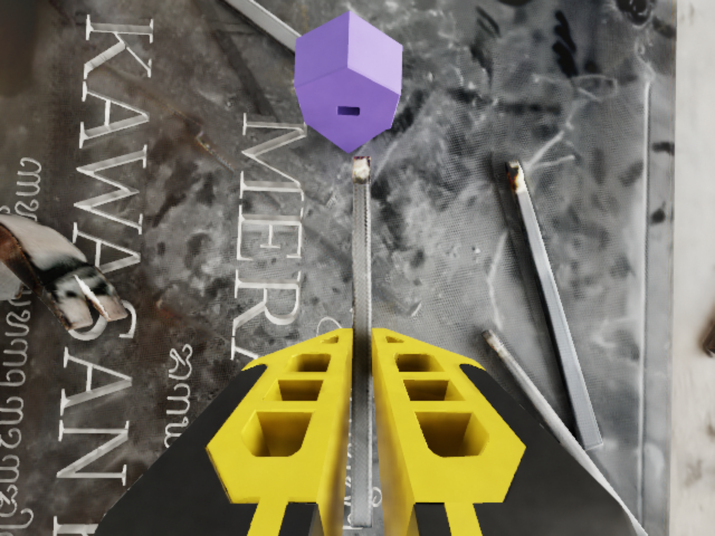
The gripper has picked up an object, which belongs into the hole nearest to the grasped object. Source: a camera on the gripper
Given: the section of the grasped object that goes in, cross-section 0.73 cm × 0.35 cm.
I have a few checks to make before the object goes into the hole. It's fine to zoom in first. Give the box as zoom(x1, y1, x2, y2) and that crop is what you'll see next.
zoom(260, 70, 440, 250)
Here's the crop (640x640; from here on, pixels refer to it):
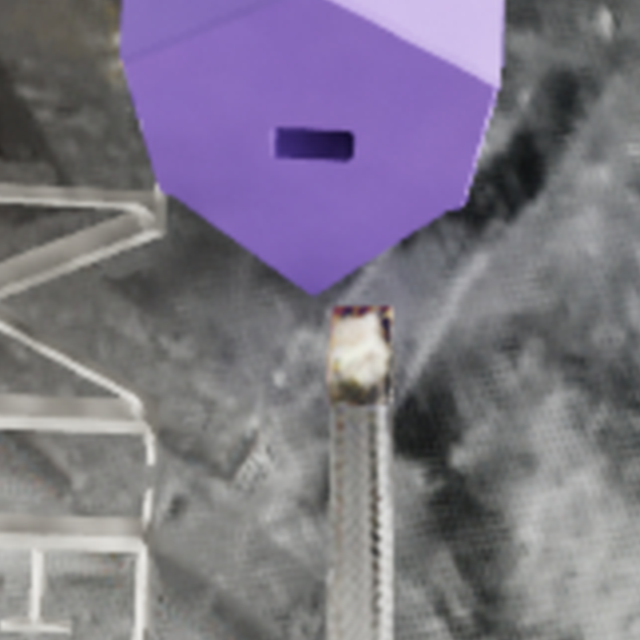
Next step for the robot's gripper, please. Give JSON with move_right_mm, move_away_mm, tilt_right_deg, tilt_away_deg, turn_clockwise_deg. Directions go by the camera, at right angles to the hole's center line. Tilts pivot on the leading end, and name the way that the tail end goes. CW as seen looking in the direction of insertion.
{"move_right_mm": -5.8, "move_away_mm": -2.8, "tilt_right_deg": -2, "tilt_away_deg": 1, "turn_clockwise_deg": 1}
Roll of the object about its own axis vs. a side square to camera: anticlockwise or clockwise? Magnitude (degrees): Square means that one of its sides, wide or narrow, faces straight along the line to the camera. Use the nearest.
clockwise, 1°
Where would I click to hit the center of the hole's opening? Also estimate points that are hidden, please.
(312, 144)
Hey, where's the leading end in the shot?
(361, 307)
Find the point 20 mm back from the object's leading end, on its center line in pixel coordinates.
(361, 490)
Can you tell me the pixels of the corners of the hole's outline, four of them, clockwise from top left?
(268, 126), (355, 131), (353, 162), (270, 157)
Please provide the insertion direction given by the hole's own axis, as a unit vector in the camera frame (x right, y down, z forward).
[0.03, -1.00, 0.01]
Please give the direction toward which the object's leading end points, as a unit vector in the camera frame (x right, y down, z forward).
[0.00, -1.00, 0.04]
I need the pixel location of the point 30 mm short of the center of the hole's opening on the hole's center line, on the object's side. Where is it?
(302, 429)
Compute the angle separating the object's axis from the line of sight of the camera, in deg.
64°
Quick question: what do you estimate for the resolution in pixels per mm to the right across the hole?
9.5
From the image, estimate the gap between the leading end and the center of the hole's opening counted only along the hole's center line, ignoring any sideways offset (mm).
15.6 mm
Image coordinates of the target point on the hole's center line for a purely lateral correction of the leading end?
(307, 292)
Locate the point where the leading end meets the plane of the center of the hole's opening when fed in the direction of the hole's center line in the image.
(366, 163)
